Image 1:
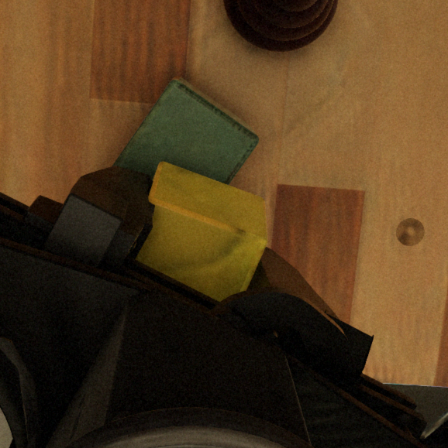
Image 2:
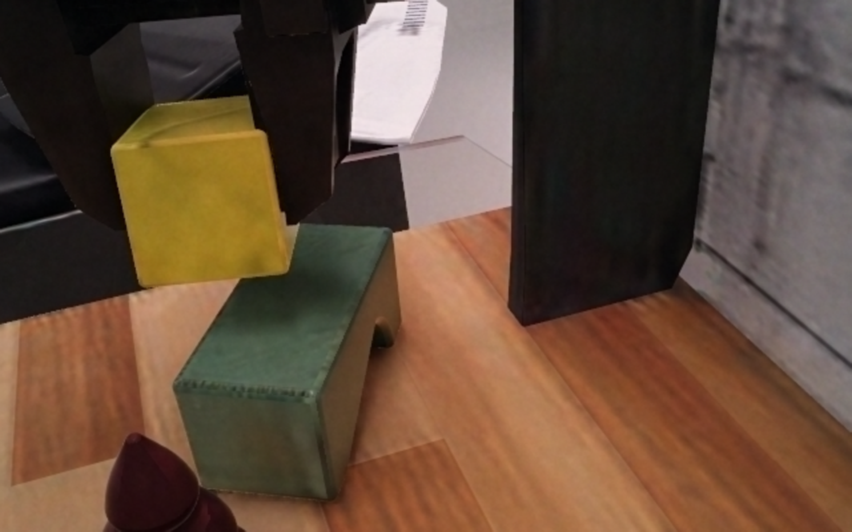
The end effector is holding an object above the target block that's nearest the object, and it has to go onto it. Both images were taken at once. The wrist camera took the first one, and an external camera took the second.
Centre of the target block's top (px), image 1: [153, 199]
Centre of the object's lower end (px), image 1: [193, 227]
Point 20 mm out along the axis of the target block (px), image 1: [148, 217]
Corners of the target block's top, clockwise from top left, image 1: [172, 77], [262, 139], [135, 316], [47, 259]
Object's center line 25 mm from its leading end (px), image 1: [189, 269]
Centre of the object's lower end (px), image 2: [226, 252]
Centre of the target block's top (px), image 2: [293, 295]
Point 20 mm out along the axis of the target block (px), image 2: [278, 213]
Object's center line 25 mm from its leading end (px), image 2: [202, 135]
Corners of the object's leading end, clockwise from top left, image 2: [171, 232], [302, 218], [289, 275], [139, 290]
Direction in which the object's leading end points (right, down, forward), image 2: [0.09, 0.90, 0.42]
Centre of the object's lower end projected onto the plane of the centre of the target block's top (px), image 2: [236, 298]
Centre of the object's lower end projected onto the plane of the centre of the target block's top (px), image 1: [194, 216]
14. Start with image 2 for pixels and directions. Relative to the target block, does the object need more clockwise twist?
Yes.
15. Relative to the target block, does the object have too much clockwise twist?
No.
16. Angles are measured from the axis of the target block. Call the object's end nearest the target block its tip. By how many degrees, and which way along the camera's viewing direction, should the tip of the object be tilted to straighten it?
8° away from the camera
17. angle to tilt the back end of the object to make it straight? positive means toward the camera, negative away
+8°
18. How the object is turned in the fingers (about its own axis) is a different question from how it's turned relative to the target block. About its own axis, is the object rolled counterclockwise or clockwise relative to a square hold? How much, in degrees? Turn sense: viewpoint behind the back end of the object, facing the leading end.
Counterclockwise, 8°
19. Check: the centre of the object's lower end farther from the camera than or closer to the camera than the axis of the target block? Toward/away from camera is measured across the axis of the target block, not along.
Farther
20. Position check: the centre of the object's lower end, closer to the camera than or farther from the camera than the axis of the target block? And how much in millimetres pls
Farther, 3.1 mm
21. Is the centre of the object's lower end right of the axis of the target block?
No
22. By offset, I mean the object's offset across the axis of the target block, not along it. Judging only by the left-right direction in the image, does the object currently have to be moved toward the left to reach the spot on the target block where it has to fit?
No
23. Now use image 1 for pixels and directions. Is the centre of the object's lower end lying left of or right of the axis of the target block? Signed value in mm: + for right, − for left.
11.1
